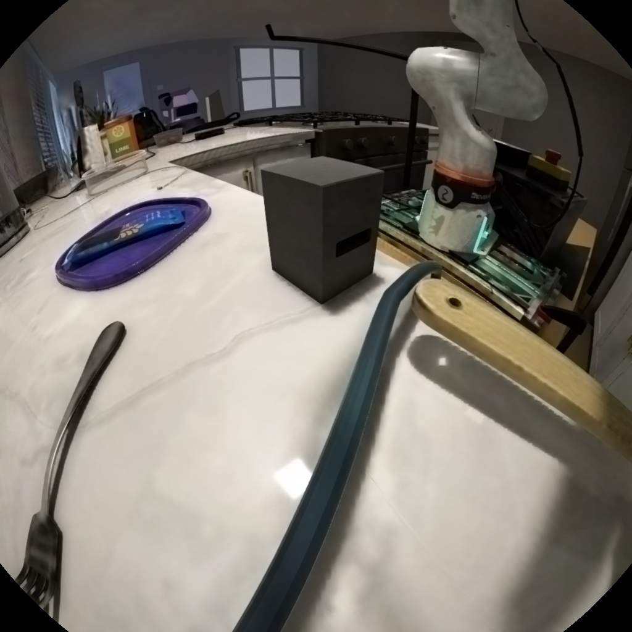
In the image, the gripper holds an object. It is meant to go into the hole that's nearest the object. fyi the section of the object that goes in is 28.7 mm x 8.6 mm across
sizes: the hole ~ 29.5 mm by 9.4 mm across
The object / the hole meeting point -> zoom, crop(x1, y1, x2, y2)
crop(250, 150, 590, 490)
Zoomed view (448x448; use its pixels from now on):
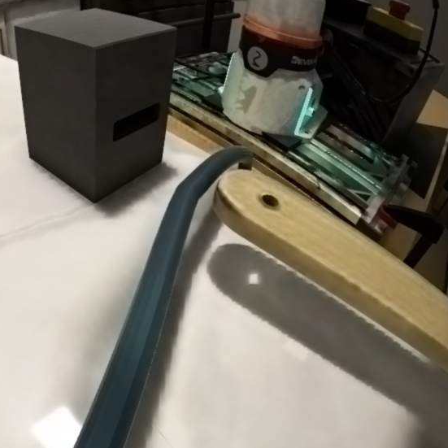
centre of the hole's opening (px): (137, 121)
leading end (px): (219, 183)
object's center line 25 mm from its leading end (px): (282, 220)
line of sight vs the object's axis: 76.5°
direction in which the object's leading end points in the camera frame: [-0.72, -0.50, 0.48]
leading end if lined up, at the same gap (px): (233, 171)
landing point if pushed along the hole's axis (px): (122, 130)

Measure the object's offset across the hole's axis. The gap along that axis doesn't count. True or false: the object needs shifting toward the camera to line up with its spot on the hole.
False

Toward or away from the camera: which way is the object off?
Toward the camera

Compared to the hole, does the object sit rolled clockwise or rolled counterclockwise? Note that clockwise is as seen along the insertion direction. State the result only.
clockwise

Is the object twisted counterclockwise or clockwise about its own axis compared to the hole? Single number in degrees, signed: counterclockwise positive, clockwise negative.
-3.4

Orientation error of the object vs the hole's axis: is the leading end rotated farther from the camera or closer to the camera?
closer

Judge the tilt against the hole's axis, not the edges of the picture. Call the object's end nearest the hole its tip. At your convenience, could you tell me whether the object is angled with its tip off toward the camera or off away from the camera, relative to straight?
Toward
